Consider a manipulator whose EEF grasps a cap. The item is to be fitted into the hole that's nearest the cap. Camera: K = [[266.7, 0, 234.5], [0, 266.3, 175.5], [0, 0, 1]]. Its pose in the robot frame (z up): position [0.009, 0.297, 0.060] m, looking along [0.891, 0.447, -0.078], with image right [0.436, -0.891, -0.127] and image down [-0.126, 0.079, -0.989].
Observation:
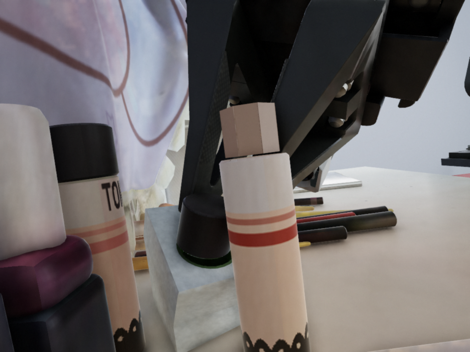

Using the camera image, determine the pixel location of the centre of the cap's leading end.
[203, 243]
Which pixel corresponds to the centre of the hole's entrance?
[207, 245]
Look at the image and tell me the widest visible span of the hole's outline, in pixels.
56 px
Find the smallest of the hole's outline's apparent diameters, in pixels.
37 px
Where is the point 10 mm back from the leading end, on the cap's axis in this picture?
[208, 218]
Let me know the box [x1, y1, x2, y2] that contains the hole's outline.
[179, 228, 235, 266]
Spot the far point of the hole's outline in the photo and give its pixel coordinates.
[210, 228]
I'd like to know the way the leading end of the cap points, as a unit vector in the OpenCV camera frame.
[-0.21, 0.94, 0.27]
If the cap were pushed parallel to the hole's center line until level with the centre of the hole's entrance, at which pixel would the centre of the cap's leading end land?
[203, 247]
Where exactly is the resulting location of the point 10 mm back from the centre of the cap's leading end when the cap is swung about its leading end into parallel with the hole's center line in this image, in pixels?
[207, 220]
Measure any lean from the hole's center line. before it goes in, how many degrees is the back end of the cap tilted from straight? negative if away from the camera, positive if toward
-8°
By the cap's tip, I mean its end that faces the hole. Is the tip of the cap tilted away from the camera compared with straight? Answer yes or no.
no
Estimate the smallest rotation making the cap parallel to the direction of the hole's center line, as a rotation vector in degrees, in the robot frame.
[3, -7, -3]
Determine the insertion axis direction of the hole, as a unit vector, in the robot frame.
[0.17, 0.42, -0.89]
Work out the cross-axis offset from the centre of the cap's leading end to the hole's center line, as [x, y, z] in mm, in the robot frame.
[2.1, -0.8, 0.0]
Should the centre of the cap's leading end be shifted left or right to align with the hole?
right
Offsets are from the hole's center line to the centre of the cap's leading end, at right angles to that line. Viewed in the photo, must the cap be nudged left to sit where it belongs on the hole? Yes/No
No
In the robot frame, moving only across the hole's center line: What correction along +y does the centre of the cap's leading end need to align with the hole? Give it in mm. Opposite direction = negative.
-0.8
